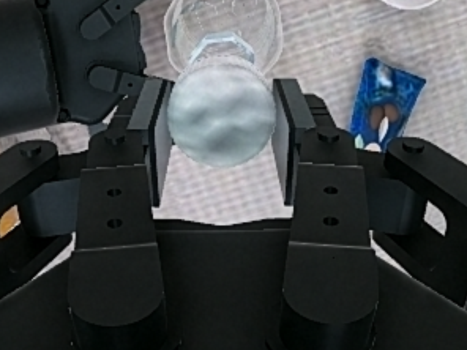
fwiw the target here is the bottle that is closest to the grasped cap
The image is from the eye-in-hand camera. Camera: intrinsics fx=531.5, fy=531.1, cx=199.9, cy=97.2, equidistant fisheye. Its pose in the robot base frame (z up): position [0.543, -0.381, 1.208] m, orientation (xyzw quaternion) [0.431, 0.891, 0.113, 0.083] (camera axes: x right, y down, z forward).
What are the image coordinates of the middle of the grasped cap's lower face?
[221, 102]
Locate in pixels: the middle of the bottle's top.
[222, 70]
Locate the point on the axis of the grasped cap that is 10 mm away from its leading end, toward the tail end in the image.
[221, 111]
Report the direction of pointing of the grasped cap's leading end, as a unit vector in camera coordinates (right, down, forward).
[0.04, -0.25, 0.97]
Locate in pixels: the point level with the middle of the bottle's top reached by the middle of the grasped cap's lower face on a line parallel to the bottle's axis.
[222, 77]
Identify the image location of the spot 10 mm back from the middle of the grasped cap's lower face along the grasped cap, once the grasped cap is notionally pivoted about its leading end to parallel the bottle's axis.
[221, 112]
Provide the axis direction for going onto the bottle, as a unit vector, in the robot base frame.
[0.00, 0.00, -1.00]
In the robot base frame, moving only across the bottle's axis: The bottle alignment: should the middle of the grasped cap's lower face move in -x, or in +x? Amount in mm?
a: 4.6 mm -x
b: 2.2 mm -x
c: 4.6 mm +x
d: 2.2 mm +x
b
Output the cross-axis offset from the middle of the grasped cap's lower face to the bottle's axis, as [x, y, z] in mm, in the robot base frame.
[-2.2, -1.7, 0.0]
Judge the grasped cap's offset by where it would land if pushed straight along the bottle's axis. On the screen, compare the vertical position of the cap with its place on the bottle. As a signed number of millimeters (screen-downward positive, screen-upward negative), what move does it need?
-2.8 mm
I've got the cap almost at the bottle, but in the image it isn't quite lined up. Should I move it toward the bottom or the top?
top
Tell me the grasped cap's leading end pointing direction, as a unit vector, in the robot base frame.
[0.02, 0.00, -1.00]
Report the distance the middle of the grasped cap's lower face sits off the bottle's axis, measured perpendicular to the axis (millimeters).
2.8
